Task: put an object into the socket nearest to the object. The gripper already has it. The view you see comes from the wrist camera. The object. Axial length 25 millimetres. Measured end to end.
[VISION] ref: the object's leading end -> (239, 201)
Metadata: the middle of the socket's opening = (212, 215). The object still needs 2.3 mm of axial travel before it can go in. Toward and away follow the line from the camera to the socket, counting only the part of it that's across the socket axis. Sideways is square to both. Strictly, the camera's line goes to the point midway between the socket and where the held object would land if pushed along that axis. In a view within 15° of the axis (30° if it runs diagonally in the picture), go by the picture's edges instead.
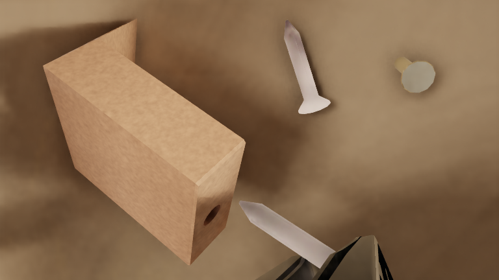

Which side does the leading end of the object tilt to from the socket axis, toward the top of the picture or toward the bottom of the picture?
Down
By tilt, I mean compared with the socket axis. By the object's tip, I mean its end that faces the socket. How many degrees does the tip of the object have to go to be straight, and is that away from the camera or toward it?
4°, toward the camera
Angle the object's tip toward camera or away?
toward
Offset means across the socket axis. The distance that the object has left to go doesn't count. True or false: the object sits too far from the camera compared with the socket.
True
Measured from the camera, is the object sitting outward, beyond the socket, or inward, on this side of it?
Outward
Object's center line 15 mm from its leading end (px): (303, 243)
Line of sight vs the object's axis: 74°
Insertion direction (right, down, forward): [-0.79, -0.55, 0.29]
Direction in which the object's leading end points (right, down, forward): [-0.81, -0.48, 0.34]
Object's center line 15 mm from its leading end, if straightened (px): (300, 248)
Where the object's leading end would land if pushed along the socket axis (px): (231, 195)
